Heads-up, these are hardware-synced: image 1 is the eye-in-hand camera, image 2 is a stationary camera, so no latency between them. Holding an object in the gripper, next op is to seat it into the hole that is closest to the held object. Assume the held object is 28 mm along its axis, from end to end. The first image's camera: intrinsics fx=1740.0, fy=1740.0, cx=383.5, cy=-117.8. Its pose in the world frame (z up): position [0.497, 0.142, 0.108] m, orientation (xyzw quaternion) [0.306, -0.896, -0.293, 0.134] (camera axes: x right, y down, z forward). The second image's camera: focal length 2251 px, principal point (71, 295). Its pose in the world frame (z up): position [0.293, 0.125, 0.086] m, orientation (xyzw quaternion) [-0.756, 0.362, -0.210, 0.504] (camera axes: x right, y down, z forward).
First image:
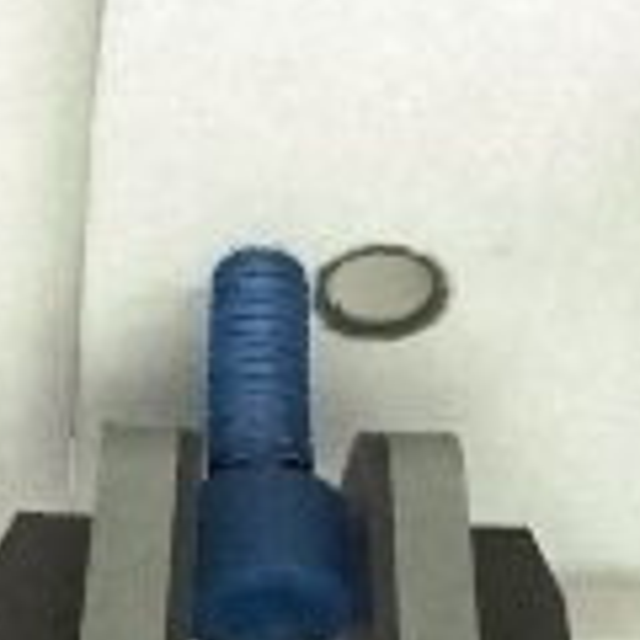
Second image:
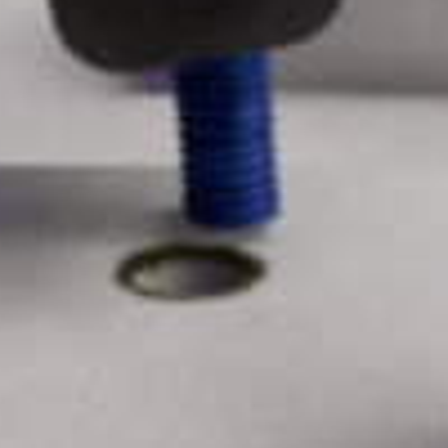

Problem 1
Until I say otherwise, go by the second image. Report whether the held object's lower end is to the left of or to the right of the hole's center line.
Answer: Right
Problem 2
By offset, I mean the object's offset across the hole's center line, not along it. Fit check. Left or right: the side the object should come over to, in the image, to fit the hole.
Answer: Left
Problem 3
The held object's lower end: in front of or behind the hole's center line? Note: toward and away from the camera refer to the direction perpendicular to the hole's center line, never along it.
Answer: Behind
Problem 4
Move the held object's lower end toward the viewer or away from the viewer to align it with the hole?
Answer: Toward
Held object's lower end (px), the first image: (260, 277)
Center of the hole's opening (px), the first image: (379, 294)
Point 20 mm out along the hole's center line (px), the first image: (395, 511)
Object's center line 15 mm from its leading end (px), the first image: (263, 445)
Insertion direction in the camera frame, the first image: [-0.06, -0.61, 0.79]
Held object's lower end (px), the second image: (232, 214)
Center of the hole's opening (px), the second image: (190, 270)
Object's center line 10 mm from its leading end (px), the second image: (222, 101)
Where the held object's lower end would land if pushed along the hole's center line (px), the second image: (232, 223)
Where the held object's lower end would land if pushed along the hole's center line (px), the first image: (260, 270)
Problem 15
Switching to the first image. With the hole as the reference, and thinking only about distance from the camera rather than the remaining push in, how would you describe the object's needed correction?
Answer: Further from the camera
